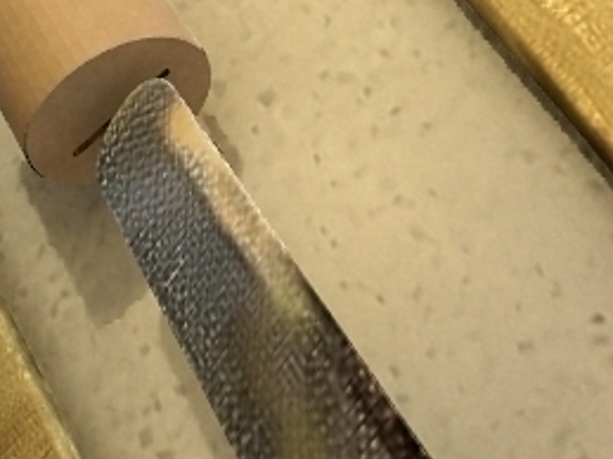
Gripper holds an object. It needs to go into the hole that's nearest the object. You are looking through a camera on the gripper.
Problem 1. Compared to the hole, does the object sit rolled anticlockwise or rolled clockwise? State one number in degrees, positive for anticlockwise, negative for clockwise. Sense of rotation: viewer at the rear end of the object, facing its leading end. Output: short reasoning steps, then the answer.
Across its leading end, its midline runs from (100, 141) to (138, 82)
Matched to the hole, that would run from (94, 137) to (143, 86)
So it's rolled about 13° anticlockwise
Answer: 13

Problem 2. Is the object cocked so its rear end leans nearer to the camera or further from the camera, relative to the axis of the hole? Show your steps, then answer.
If it were straight, the object would be seen about 55° from end-on
It's seen about 36° from end-on
Its rear end leans 55 - 36 = 19° nearer to the camera, so its leading end points further from the camera
Answer: nearer

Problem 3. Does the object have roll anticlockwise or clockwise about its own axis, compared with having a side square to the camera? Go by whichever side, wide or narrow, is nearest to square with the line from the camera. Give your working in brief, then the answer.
Across its leading end, its midline runs from (100, 141) to (138, 82)
Square to the camera, that would run from (88, 131) to (149, 92)
So it's rolled about 29° anticlockwise
Answer: anticlockwise

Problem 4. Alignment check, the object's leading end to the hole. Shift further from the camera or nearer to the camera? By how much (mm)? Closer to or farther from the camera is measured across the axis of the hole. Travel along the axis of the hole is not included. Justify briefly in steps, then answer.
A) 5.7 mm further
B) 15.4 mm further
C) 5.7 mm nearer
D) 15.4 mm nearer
Leading end at (119, 112), hole at (121, 113)
Gap along the axis ≈ 3.5 mm
Pushed straight in, it lands at (111, 100)
Its miss has a component of 15.9 px nearer to the camera
Scale that way ≈ 2.78 px/mm
Offset = 15.9 / 2.78 = 5.7 mm
Answer: A

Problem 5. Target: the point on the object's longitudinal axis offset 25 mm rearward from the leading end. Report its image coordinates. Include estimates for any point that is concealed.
(160, 177)

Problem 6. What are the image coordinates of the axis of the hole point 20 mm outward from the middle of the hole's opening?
(164, 183)

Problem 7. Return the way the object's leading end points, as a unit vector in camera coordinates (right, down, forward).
[-0.34, -0.39, 0.85]

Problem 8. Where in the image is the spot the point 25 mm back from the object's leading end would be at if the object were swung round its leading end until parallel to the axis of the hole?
(174, 202)
